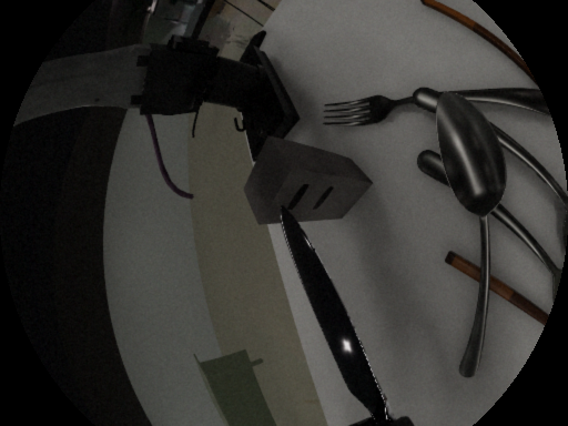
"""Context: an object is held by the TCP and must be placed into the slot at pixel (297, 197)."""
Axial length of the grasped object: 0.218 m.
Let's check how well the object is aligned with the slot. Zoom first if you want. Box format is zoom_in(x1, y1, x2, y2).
zoom_in(190, 150, 350, 310)
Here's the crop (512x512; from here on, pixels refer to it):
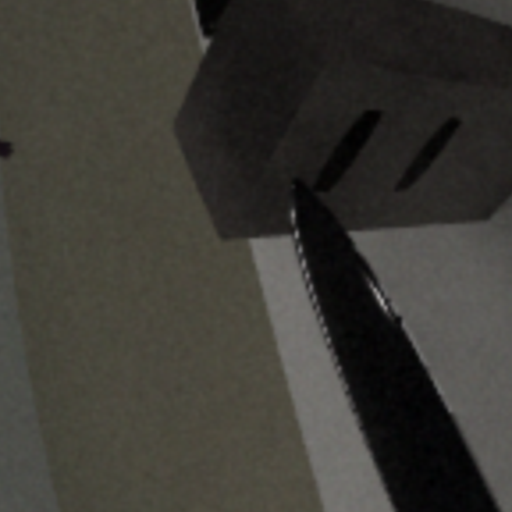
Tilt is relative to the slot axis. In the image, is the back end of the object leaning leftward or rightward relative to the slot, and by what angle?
Leftward, 3°
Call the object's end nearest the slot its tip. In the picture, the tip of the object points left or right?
right
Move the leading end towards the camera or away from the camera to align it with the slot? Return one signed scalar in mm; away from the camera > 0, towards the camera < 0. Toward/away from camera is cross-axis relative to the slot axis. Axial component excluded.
+8
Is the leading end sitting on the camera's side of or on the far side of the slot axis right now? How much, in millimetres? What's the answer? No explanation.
8 mm to the camera's side
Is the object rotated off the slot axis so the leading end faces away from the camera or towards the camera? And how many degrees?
4° away
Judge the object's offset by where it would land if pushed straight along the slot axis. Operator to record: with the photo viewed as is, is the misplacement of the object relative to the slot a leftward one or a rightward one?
Leftward
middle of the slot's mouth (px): (346, 153)
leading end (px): (292, 183)
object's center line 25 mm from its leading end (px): (350, 307)
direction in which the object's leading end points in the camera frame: [-0.35, -0.74, 0.57]
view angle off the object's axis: 53°
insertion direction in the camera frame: [-0.41, -0.75, 0.52]
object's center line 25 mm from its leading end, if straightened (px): (360, 307)
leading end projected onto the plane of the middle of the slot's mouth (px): (280, 161)
